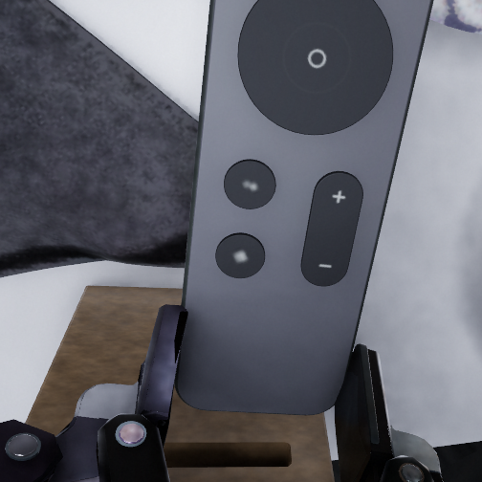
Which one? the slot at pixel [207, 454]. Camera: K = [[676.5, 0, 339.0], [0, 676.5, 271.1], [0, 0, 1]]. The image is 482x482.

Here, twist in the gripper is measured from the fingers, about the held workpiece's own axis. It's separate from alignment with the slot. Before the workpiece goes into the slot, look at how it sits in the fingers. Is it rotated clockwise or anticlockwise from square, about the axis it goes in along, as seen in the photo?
It's rotated anticlockwise from square.
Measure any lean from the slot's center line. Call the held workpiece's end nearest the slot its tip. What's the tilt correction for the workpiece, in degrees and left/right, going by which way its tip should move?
5° right
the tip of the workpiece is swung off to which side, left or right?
left
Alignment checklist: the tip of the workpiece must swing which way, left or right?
right
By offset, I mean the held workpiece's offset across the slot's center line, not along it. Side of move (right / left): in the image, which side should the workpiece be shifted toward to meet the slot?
Left
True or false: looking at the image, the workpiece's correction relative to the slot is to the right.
False
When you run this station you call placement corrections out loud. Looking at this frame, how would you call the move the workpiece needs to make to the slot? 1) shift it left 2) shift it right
1
